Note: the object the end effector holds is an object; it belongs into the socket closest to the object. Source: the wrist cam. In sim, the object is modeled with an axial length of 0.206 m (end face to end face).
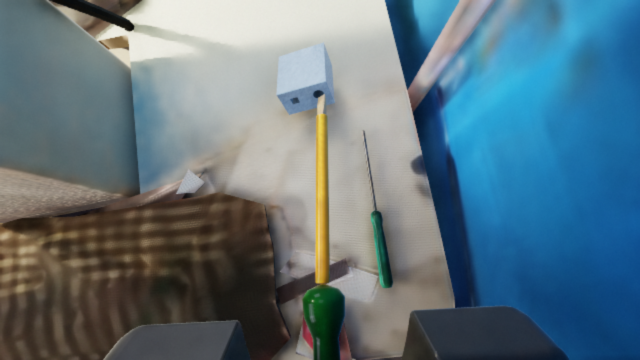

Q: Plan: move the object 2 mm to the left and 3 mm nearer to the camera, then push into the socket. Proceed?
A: Not yet. That move goes the wrong way. Swing the object's back end 9° nearer to the camera, pivoting on its leading end. Move the object 2 mm to the left and 3 mm further from the camera. Then guide it straight in.
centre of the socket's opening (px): (318, 94)
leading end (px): (321, 96)
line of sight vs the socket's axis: 44°
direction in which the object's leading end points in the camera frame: [-0.03, -0.94, 0.33]
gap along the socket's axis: 5 mm
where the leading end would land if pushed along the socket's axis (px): (321, 90)
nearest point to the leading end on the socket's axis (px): (318, 99)
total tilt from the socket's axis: 9°
